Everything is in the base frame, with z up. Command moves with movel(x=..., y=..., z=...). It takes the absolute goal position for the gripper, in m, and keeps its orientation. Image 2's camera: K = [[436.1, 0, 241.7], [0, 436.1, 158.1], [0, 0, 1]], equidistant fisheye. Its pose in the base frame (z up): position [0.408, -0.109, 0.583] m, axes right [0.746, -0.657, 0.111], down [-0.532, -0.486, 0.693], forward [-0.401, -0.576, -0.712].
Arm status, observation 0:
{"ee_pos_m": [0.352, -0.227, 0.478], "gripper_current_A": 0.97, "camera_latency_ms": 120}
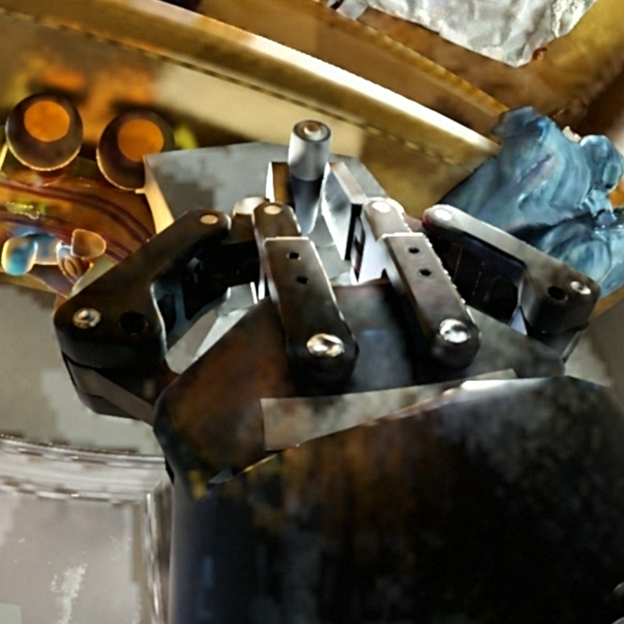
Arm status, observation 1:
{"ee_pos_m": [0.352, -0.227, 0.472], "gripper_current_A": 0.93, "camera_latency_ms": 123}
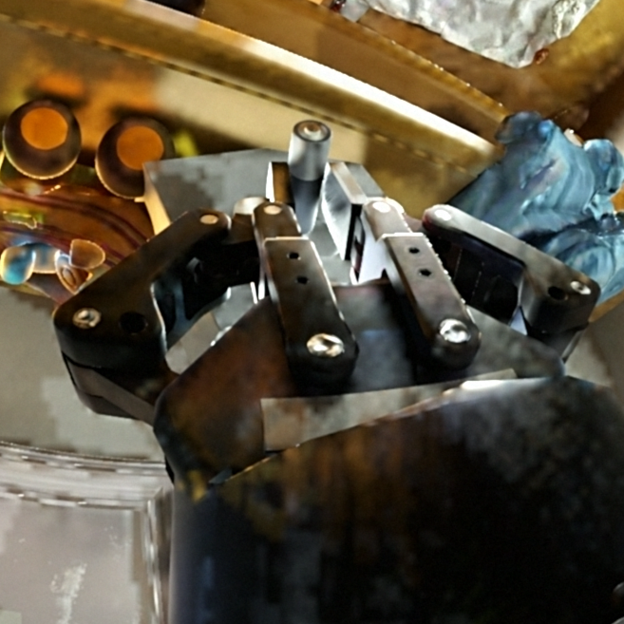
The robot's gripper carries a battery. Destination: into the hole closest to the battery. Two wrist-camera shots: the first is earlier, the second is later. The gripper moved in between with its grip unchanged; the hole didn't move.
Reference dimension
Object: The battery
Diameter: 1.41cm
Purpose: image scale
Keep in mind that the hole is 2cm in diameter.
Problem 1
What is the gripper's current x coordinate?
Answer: 0.352

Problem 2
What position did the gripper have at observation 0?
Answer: [0.352, -0.227, 0.478]

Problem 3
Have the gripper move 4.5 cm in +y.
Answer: movel(x=0.352, y=-0.182, z=0.472)
